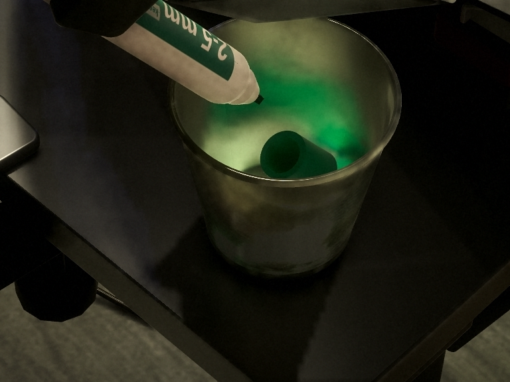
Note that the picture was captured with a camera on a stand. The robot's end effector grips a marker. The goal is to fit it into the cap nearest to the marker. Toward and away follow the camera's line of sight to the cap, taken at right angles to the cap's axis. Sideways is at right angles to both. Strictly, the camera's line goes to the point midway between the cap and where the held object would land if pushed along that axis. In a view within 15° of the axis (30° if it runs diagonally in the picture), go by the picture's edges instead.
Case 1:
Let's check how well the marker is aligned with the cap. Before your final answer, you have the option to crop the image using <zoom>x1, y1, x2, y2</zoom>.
<zoom>180, 40, 400, 260</zoom>
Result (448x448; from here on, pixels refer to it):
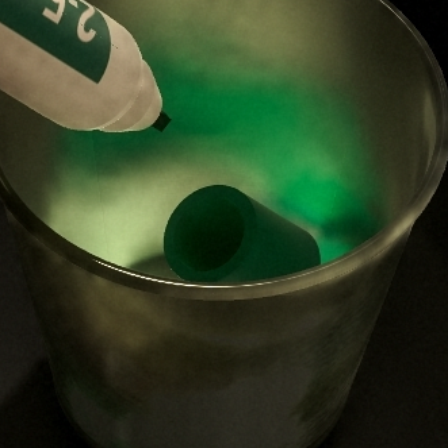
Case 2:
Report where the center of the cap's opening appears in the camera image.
(208, 233)
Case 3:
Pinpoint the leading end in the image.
(159, 118)
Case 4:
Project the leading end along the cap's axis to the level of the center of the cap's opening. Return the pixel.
(250, 185)
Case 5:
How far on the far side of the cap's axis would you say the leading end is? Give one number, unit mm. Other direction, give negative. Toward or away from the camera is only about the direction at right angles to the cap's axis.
-1.0
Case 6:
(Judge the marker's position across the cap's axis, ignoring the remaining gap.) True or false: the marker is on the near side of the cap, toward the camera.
True
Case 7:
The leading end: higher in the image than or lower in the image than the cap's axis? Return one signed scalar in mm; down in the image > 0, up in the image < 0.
-9.7
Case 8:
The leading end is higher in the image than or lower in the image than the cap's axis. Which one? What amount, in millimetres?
9.7 mm higher
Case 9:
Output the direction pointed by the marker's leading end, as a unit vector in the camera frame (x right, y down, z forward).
[0.48, 0.26, 0.84]
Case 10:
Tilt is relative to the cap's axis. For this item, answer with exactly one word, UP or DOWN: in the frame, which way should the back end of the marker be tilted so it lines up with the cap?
UP
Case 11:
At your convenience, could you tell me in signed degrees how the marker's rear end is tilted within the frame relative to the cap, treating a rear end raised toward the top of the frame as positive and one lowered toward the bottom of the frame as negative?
-2°
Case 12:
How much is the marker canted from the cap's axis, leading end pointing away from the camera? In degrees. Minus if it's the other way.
3
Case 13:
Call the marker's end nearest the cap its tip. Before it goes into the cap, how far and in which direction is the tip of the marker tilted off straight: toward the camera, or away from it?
3° away from the camera
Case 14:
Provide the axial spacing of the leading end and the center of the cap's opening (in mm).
29.0
